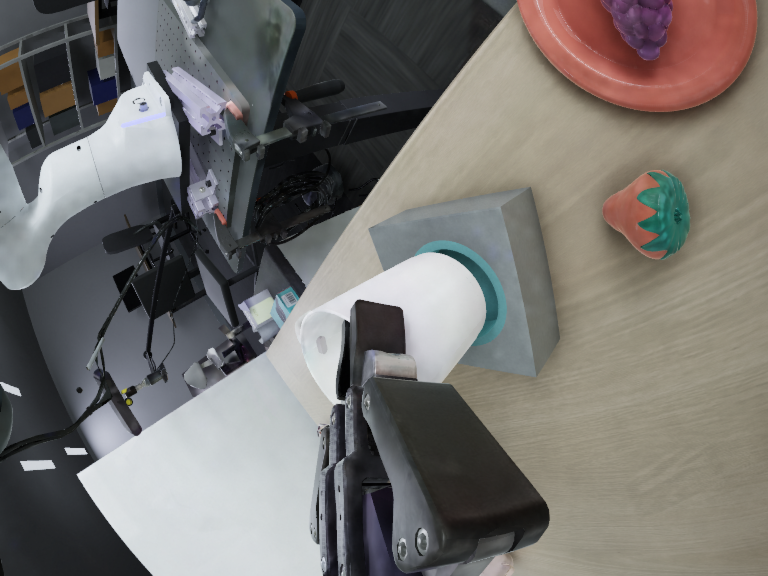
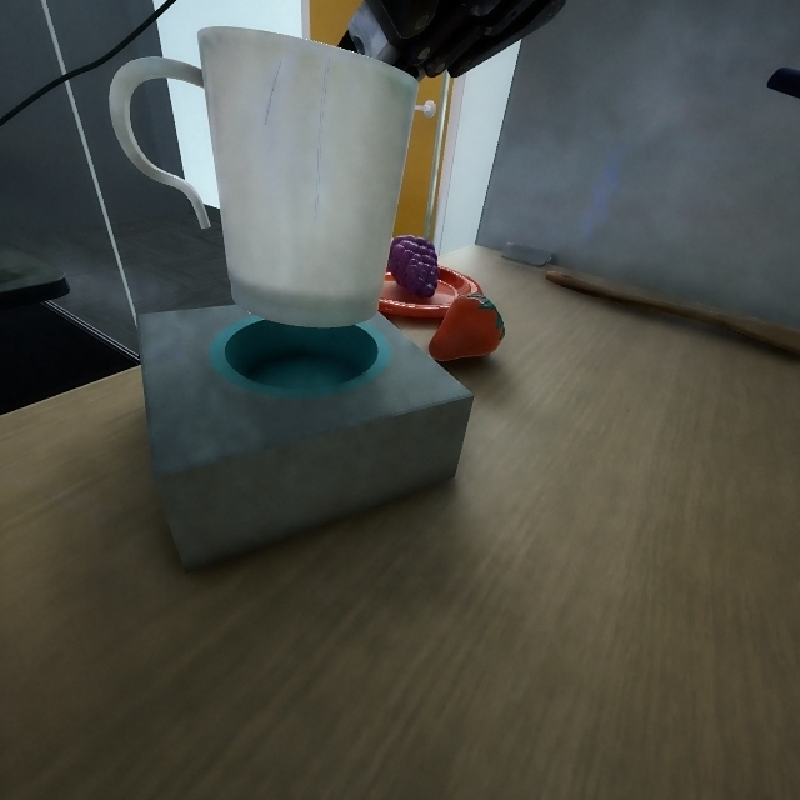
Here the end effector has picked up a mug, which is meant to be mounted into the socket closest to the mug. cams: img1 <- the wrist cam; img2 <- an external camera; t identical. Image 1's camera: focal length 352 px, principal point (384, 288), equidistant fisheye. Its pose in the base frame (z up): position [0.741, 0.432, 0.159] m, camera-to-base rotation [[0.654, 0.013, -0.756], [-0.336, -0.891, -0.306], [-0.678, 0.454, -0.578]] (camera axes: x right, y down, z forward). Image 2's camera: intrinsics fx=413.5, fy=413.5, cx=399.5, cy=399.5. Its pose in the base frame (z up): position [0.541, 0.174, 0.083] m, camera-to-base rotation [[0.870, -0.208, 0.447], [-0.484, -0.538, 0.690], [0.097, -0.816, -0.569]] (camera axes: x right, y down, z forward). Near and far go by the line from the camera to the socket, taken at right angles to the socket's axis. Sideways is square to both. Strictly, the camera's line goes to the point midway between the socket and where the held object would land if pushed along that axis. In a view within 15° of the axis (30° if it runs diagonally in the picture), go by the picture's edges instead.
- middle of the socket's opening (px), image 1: (454, 296)
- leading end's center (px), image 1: (441, 300)
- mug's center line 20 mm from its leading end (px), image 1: (423, 315)
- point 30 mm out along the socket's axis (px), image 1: (428, 318)
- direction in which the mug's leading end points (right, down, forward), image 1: [0.63, -0.43, 0.65]
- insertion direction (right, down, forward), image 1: [0.68, -0.45, 0.58]
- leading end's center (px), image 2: (307, 299)
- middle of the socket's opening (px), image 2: (304, 346)
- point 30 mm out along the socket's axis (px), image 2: (301, 282)
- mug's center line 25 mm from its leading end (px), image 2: (310, 241)
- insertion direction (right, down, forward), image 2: [-0.10, 0.82, 0.57]
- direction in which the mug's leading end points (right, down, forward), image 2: [-0.16, 0.85, 0.51]
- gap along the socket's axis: 19.0 mm
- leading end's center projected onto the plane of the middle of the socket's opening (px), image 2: (309, 337)
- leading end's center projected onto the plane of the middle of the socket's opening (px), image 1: (457, 286)

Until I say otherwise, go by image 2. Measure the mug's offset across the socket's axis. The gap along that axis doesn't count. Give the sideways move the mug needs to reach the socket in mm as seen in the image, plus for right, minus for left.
-2.3 mm

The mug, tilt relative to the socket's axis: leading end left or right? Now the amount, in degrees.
4° left

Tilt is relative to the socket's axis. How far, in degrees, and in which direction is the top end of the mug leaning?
4° to the right

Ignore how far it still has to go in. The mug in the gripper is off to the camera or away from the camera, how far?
Away from the camera, 8.6 mm.

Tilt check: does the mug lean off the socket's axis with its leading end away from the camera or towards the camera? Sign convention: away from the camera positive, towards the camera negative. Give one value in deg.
-3

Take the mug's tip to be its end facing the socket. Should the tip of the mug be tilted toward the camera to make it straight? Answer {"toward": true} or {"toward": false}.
{"toward": false}

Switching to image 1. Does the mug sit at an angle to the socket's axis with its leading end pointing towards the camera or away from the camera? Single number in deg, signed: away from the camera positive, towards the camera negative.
5

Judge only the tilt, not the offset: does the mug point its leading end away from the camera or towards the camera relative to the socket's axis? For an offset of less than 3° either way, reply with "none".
away
